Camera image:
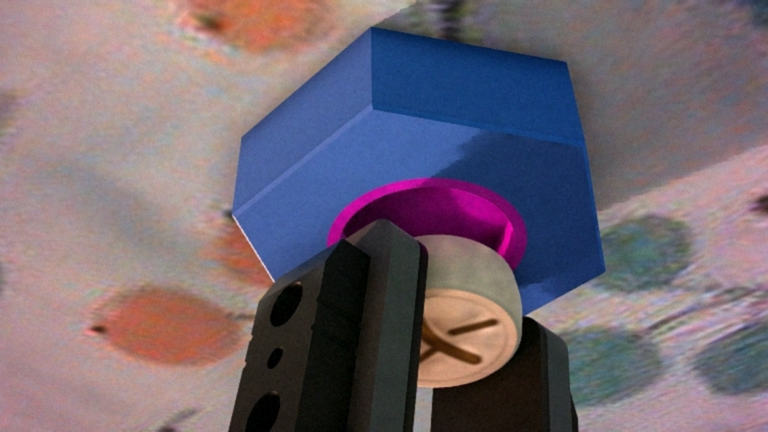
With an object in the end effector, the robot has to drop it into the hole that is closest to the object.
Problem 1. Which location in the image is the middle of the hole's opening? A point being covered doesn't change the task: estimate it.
(426, 247)
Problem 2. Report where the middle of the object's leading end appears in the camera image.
(435, 288)
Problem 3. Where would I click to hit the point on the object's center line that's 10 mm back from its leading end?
(437, 340)
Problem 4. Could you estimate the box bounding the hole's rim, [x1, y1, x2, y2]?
[339, 187, 514, 298]
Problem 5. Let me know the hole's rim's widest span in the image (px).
175
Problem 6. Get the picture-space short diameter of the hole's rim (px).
111
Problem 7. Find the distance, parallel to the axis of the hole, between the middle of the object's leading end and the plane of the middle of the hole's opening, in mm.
3.2 mm
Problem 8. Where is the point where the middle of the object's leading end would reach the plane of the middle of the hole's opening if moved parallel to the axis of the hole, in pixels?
(433, 271)
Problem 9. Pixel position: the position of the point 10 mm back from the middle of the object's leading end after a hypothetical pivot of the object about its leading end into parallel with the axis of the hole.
(438, 343)
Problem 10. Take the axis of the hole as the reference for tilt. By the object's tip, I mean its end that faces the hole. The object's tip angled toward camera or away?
away
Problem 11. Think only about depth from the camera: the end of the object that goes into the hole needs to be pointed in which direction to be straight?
Toward the camera
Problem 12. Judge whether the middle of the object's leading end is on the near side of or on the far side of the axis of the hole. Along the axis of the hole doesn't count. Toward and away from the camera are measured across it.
Far side
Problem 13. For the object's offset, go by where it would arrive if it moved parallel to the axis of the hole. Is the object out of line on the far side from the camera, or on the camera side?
On the far side from the camera, 6.2 mm.
